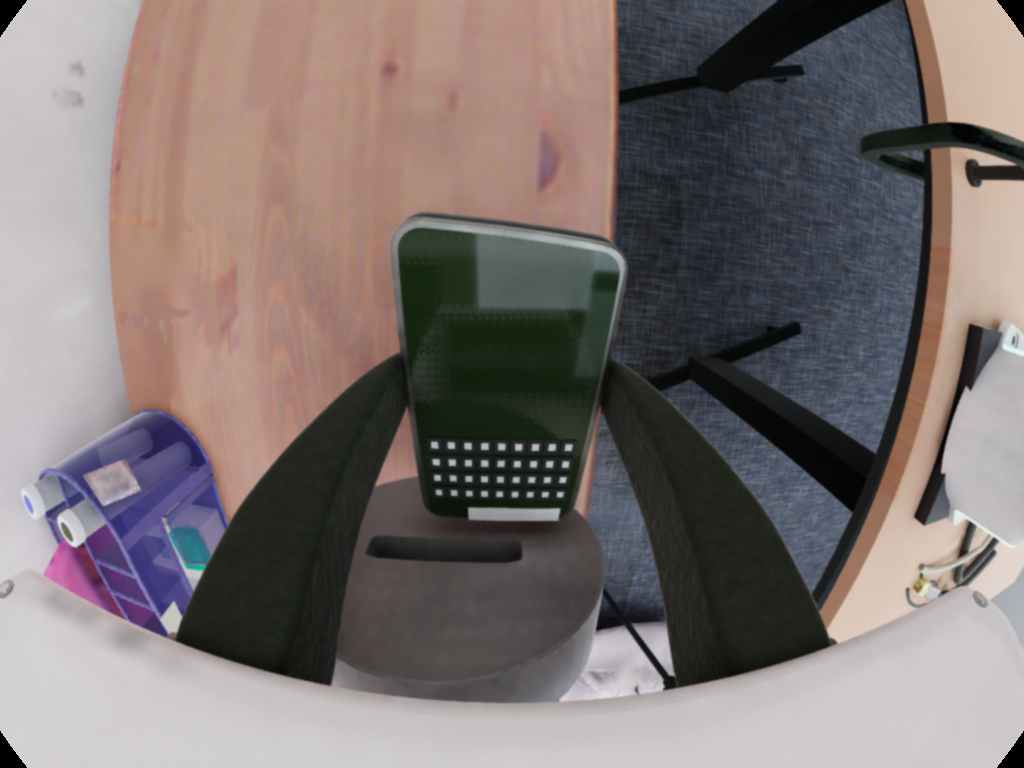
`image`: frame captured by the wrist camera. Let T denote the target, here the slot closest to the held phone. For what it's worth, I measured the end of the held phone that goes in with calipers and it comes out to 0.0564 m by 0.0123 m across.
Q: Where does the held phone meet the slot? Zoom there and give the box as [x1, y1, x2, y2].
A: [240, 110, 820, 690]
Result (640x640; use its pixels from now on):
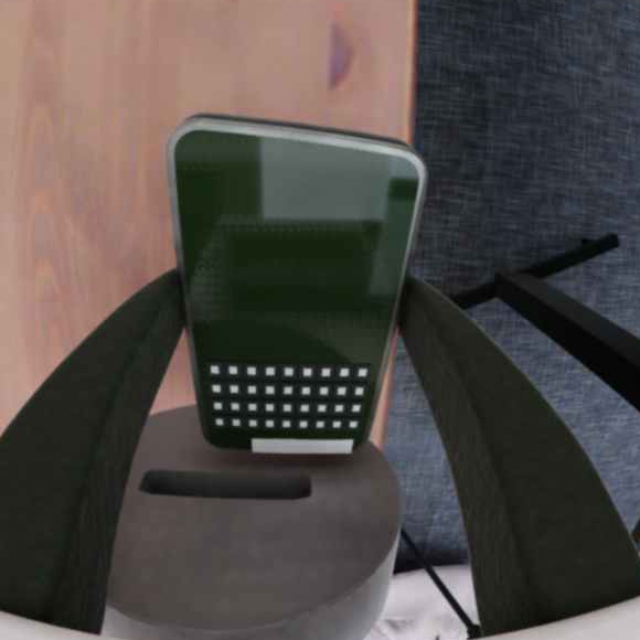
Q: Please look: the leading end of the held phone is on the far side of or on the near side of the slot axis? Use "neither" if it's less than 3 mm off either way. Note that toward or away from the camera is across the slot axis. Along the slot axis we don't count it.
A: far side
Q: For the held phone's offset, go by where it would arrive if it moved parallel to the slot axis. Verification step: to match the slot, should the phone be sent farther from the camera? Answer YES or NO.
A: NO
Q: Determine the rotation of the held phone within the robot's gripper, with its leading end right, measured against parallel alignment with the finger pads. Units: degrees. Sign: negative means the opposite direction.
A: 1
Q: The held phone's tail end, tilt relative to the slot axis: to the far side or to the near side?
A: near side
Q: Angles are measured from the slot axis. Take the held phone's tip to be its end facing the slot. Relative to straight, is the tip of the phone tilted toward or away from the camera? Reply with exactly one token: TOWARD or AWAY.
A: AWAY
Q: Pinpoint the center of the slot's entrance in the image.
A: (224, 485)
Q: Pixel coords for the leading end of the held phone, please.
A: (287, 442)
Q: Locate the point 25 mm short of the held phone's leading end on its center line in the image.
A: (287, 389)
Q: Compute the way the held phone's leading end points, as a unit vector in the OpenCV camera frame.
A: [-0.02, 0.85, 0.53]
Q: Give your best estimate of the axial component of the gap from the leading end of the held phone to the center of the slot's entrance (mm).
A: 9 mm
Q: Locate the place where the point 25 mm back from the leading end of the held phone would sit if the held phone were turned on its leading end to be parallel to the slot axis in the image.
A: (286, 377)
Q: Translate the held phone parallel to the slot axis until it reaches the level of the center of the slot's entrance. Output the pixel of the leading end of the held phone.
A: (287, 463)
